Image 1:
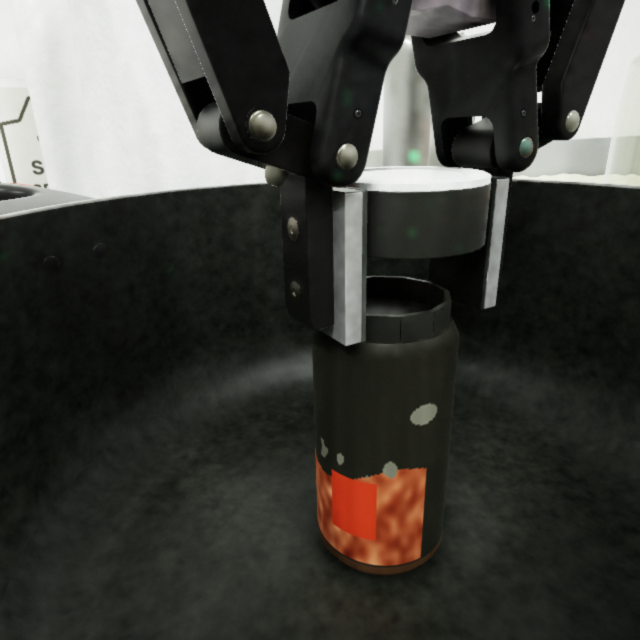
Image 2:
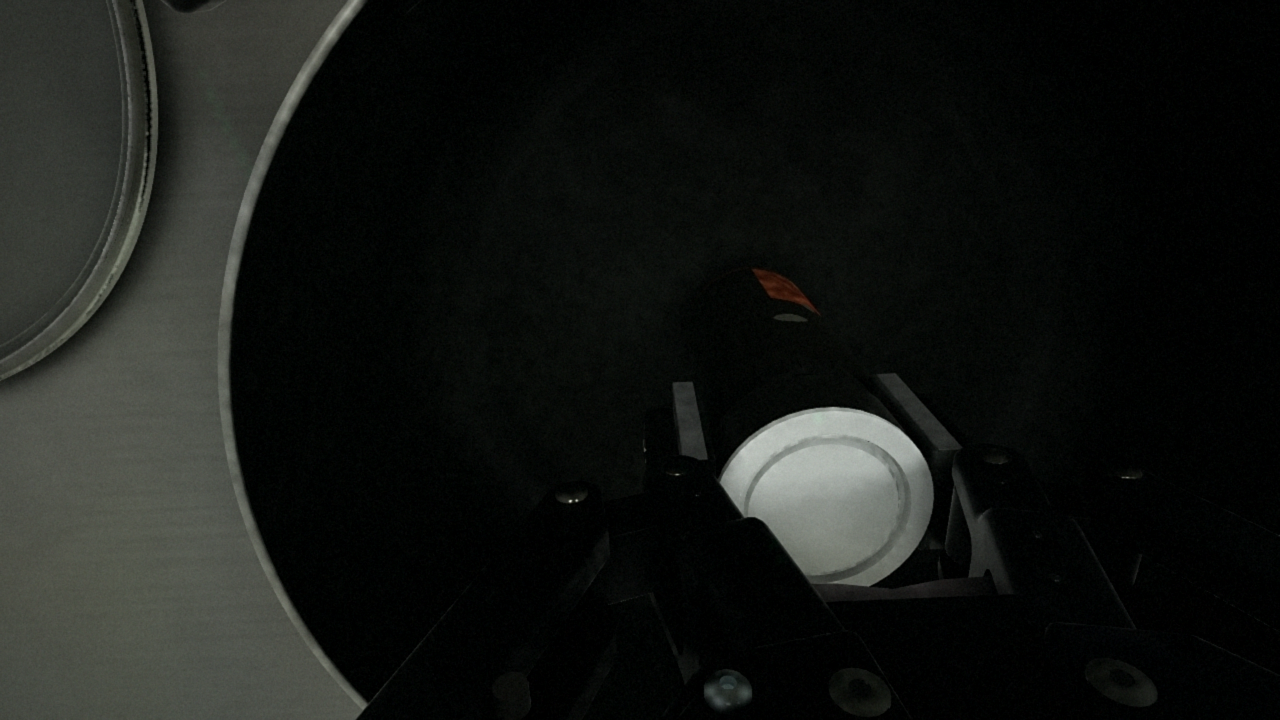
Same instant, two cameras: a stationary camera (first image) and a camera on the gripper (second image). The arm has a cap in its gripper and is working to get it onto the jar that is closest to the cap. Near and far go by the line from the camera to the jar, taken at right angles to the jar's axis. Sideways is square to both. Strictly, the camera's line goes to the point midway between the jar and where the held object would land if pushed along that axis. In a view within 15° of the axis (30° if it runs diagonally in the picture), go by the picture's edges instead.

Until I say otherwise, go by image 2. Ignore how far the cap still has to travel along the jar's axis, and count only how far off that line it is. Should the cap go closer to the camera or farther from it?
Farther

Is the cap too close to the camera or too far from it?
Too close

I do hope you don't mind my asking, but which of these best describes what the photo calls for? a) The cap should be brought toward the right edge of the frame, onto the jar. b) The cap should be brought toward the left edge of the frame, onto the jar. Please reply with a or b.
a
